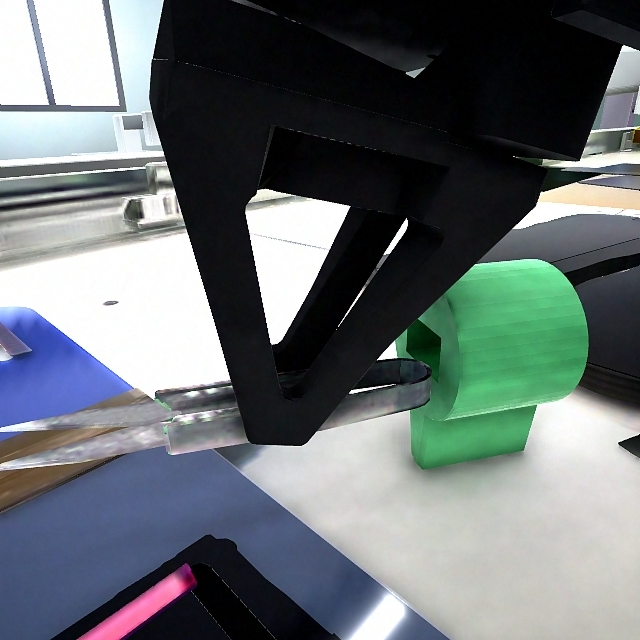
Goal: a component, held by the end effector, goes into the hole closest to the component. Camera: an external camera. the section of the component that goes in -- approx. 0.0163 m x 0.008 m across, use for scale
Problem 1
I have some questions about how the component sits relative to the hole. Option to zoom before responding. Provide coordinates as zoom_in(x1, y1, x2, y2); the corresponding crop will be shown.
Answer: zoom_in(300, 250, 560, 510)
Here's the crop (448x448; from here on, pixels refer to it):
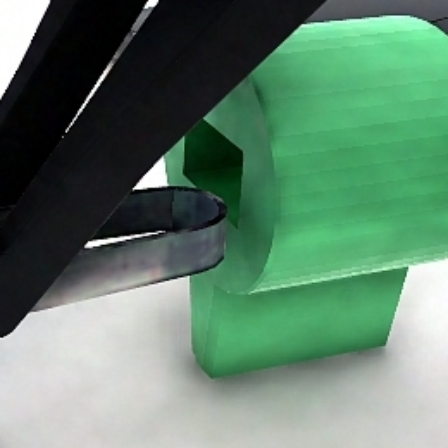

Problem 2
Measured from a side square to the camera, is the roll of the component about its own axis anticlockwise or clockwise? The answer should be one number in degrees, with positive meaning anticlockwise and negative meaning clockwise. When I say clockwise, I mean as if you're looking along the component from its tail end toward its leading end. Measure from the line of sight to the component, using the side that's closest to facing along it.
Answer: -31

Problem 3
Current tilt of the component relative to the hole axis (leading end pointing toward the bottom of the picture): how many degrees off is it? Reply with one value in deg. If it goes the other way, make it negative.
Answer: 0

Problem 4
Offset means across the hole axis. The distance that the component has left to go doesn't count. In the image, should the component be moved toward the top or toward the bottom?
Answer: Top

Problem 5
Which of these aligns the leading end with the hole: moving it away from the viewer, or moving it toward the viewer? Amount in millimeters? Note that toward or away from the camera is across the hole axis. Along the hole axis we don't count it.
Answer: 6.1 mm away

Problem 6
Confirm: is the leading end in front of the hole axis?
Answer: Yes

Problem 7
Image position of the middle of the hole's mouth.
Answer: (210, 164)

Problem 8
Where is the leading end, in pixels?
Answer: (221, 221)

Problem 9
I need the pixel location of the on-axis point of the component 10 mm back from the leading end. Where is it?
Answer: (164, 229)

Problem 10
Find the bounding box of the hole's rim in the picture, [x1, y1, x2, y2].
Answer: [183, 104, 243, 230]

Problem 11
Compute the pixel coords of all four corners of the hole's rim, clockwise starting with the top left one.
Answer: (186, 104), (243, 152), (237, 230), (183, 174)

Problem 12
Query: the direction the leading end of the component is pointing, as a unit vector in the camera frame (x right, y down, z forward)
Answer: [0.97, -0.12, 0.21]

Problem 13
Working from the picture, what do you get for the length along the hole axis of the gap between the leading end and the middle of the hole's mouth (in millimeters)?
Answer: 2.4

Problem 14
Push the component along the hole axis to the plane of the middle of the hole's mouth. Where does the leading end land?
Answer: (235, 219)

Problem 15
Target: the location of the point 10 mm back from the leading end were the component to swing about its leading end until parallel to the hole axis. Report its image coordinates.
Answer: (164, 229)
